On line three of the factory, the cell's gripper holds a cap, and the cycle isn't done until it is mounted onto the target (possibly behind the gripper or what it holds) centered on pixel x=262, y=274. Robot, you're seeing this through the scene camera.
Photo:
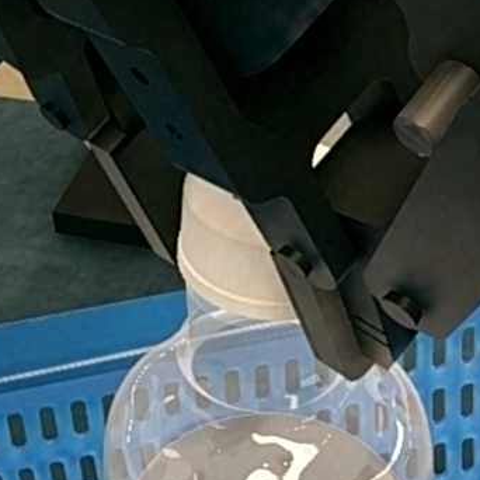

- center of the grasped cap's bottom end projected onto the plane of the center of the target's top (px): [271, 266]
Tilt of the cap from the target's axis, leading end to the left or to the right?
left
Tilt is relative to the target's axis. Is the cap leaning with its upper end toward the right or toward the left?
Its upper end is leaning toward the right.
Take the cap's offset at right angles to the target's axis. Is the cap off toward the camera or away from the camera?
away from the camera
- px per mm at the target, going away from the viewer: 4.2
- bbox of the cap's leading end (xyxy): [178, 202, 366, 321]
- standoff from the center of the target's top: 2 mm
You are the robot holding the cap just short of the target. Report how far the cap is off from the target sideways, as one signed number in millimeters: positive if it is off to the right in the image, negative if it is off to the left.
+2 mm
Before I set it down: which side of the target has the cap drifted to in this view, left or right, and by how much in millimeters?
Right, 2 millimeters
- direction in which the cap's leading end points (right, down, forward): [-0.02, 0.80, 0.60]
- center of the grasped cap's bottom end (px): [271, 258]
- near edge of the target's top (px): [263, 329]
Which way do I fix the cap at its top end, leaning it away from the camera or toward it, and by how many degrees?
Toward the camera, 2.3°
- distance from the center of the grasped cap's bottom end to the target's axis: 3 mm
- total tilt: 4.8 degrees
